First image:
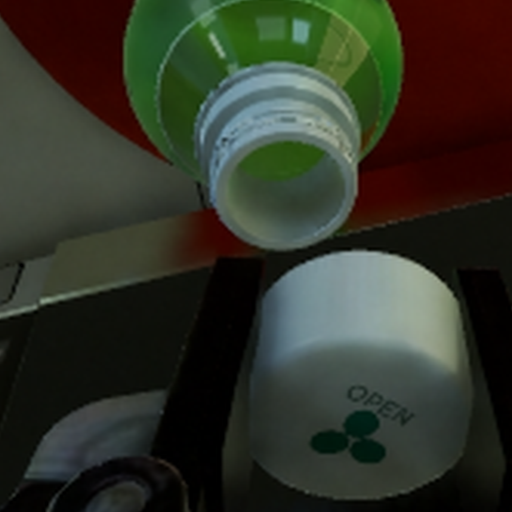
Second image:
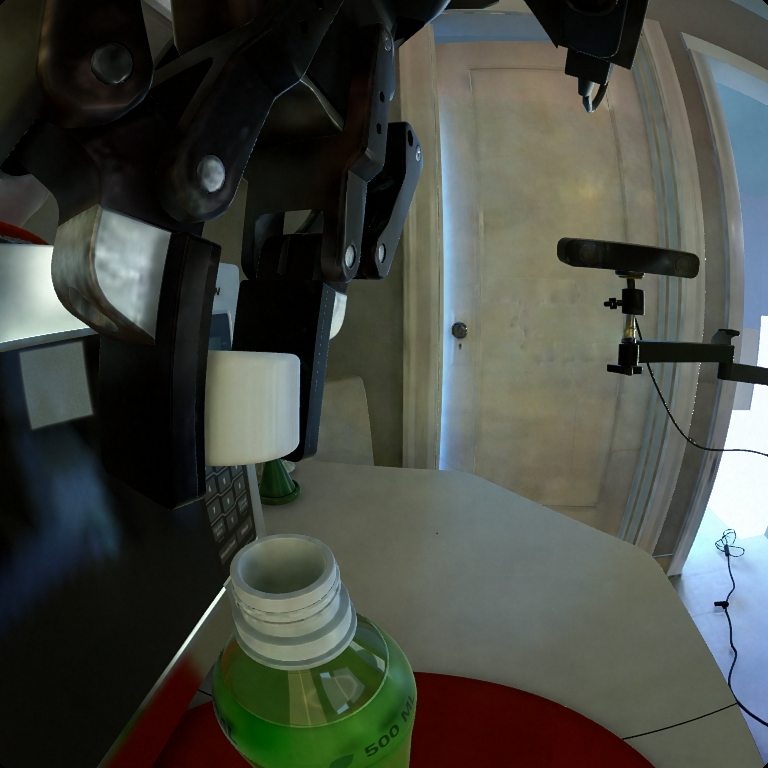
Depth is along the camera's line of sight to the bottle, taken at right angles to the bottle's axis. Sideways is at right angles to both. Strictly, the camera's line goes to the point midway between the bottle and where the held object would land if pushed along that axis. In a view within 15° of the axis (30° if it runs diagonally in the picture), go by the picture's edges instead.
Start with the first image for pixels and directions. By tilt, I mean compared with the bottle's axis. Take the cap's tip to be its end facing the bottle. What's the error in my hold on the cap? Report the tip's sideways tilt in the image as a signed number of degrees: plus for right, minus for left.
10°
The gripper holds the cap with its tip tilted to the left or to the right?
The tip is tilted to the right.
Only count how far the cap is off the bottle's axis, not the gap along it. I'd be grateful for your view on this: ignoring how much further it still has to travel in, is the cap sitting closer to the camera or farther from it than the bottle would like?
farther
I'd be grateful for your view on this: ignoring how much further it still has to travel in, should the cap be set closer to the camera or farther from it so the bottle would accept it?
closer
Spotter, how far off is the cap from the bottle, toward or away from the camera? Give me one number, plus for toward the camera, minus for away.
-5.3 mm
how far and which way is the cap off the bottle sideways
6.9 mm right
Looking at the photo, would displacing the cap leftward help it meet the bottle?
Yes
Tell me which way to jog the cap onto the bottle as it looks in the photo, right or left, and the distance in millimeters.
Left, 6.9 millimeters
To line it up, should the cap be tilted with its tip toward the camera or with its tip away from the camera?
Tilt it 2° with its tip toward the camera.
